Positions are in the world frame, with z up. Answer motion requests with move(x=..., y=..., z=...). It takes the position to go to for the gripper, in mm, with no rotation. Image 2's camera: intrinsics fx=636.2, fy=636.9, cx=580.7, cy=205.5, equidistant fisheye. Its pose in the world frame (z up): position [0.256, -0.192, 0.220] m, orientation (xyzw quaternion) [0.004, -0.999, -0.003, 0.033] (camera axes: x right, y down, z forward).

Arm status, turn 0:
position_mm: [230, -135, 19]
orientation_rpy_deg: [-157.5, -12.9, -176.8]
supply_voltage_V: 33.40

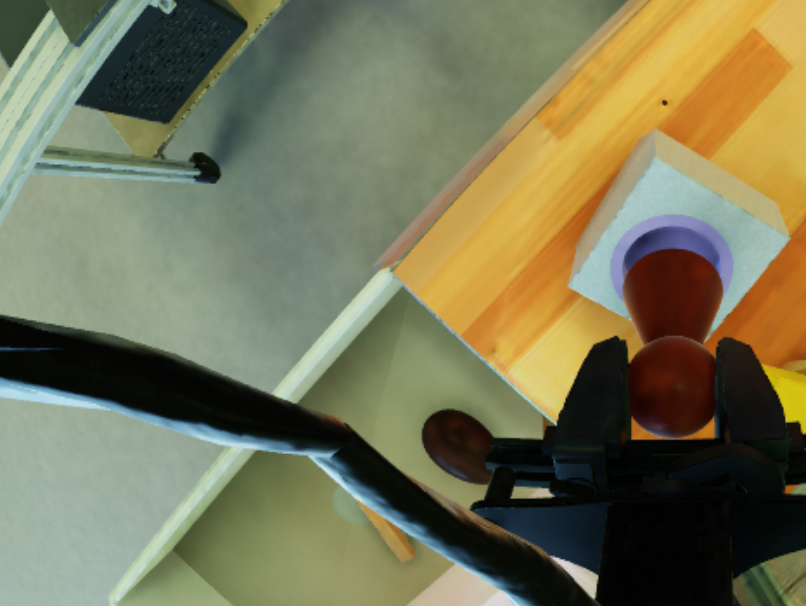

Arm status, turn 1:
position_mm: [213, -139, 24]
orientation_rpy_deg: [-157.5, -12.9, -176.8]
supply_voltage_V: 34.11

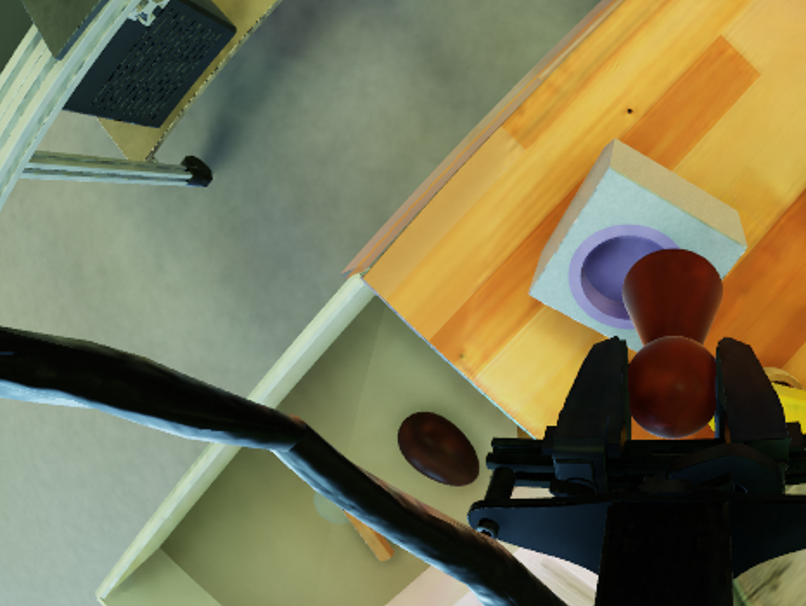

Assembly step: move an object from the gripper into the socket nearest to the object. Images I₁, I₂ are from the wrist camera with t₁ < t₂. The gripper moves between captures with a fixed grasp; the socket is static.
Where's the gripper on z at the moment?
24

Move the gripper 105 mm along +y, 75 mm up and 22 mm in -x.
move(x=191, y=-34, z=99)
